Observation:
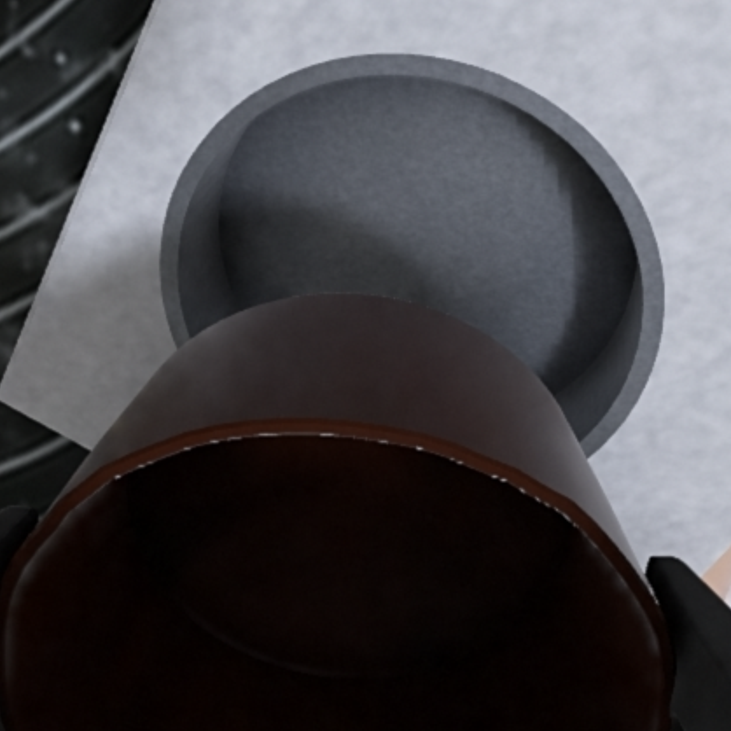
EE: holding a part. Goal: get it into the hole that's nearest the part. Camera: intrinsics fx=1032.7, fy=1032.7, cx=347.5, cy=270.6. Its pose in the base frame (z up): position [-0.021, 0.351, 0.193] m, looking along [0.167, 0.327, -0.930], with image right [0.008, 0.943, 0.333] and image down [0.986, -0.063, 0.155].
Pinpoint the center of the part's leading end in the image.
(348, 494)
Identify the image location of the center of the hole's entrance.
(399, 305)
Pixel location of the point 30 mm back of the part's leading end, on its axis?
(327, 692)
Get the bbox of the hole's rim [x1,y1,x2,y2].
[178, 74, 642, 495]
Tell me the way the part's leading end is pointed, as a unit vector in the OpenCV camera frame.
[0.07, -0.43, 0.90]
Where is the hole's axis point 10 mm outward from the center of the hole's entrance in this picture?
(386, 342)
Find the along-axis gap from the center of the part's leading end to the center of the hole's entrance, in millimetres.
20.2 mm
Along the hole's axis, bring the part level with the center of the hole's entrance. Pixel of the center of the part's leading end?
(379, 404)
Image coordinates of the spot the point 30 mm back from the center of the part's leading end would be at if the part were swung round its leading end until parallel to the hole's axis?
(283, 687)
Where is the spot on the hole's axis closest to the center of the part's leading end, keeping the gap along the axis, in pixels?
(370, 385)
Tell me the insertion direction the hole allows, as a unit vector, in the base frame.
[-0.27, 0.51, -0.82]
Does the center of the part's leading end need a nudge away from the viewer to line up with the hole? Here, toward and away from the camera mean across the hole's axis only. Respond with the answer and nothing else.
no
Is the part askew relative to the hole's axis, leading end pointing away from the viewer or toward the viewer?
away
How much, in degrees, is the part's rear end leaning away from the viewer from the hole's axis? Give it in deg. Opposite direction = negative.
-2
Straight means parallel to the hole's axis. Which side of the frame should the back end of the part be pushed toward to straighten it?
Left
